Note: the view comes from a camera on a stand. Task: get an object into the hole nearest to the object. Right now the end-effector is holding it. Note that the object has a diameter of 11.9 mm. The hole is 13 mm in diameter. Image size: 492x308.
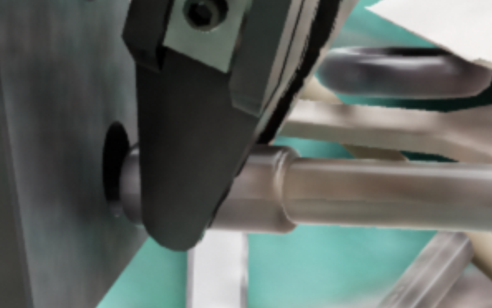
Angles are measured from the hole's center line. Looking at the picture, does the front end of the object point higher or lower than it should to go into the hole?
higher
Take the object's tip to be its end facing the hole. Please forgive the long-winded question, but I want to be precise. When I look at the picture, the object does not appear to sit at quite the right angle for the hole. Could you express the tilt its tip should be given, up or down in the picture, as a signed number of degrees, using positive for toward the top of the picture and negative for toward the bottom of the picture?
-3°
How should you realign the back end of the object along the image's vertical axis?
Tilt it up
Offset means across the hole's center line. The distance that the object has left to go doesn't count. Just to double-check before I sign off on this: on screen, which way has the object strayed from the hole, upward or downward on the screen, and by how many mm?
Downward, 2.0 mm
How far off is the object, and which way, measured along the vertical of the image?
2.0 mm toward the bottom
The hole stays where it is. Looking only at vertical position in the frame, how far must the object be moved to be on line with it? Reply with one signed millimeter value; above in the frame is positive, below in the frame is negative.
+2.0 mm
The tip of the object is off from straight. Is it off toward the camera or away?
away
